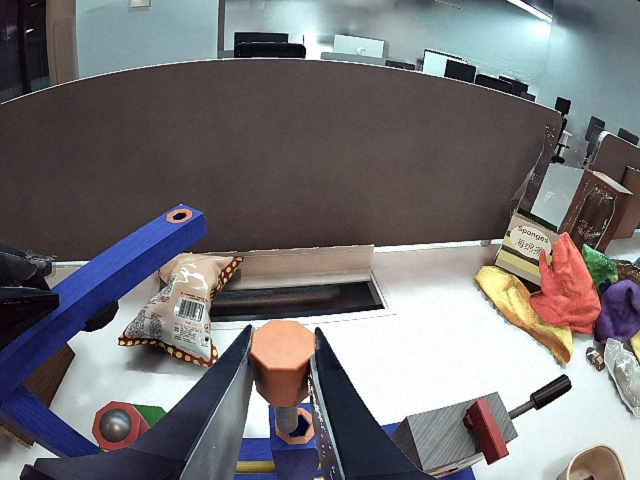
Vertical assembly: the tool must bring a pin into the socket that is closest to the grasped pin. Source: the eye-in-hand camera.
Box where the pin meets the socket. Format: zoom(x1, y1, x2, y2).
zoom(240, 380, 340, 480)
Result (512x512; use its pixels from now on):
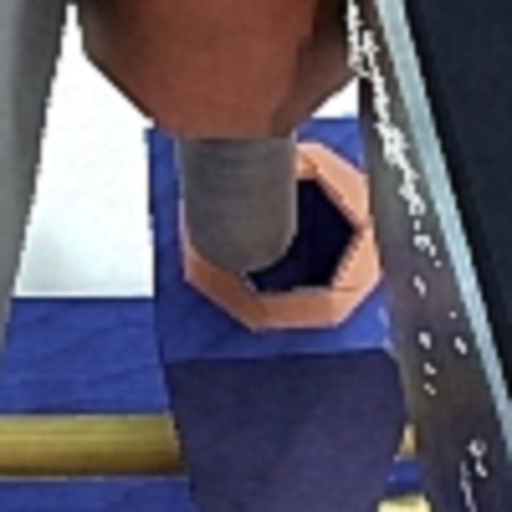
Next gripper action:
Tilt the pin's tail end 2 degrees nearer to the camera, pivoting on its leading end. Move the pin 0.42 cm to the right and 0.25 cm further from the camera. Then guide it straight in.
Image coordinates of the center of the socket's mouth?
(285, 233)
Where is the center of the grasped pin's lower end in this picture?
(241, 243)
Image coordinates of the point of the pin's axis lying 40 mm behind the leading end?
(230, 47)
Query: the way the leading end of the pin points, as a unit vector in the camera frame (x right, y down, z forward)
[-0.06, 0.83, 0.55]
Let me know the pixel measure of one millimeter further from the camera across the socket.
9.2
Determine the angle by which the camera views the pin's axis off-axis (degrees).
22 degrees
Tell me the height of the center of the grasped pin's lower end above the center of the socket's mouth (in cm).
0.40 cm
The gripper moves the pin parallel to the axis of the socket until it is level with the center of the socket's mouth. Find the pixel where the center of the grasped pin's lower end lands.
(241, 256)
